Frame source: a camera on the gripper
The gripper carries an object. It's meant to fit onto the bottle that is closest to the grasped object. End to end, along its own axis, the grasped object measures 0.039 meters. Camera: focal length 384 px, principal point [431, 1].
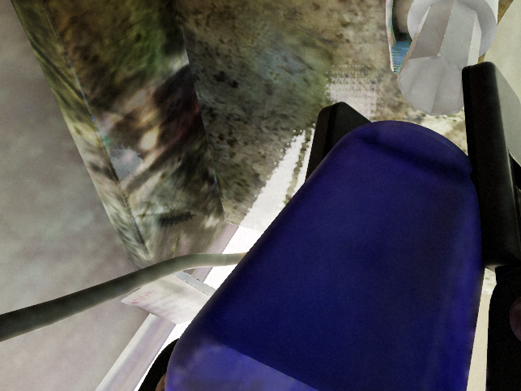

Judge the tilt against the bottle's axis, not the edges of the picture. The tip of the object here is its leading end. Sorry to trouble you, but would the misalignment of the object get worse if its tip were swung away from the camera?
Yes

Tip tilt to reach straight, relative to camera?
13° toward the camera.

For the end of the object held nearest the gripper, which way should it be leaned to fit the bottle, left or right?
right

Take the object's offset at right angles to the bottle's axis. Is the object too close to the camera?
Yes.
